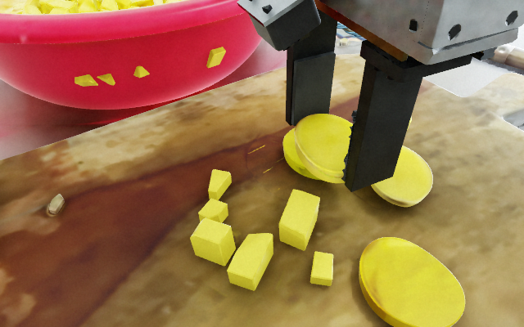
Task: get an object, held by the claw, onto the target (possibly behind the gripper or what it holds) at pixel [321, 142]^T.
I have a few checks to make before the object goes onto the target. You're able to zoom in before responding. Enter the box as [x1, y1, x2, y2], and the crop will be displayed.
[190, 30, 450, 290]
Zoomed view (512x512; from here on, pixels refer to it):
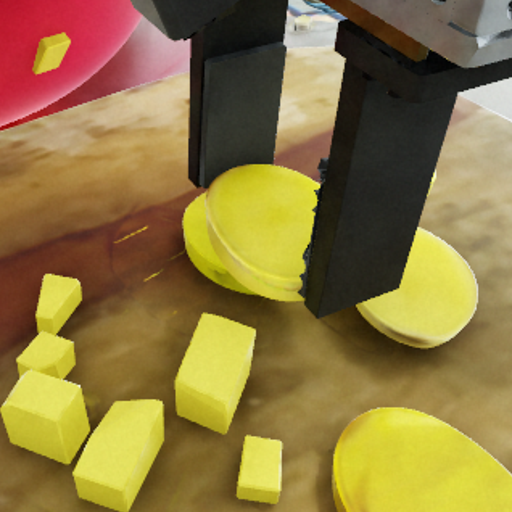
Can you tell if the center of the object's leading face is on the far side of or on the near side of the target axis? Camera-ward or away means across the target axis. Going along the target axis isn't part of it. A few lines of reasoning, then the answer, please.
Lower end at (275, 241), target at (258, 221)
Gap along the axis ≈ 20.0 mm
Pushed straight on, it lands at (268, 287)
Its miss has a component of 64.1 px to the near side
Scale that way ≈ 1.89 px/mm
Offset = 64.1 / 1.89 = 33.9 mm
So: near side
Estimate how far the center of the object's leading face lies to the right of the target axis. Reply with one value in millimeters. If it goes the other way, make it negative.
6.4
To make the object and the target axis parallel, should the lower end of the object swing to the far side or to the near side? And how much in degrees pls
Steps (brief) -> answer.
If it were straight, the object would be seen about 50° from end-on
It's seen about 51° from end-on
Its top leans 51 - 50 = 1° to the far side, so its lower end points to the near side
So: 1° to the far side
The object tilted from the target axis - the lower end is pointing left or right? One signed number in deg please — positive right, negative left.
0
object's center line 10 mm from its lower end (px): (278, 216)
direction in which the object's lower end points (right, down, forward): [0.01, 0.75, 0.66]
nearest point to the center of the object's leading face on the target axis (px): (263, 176)
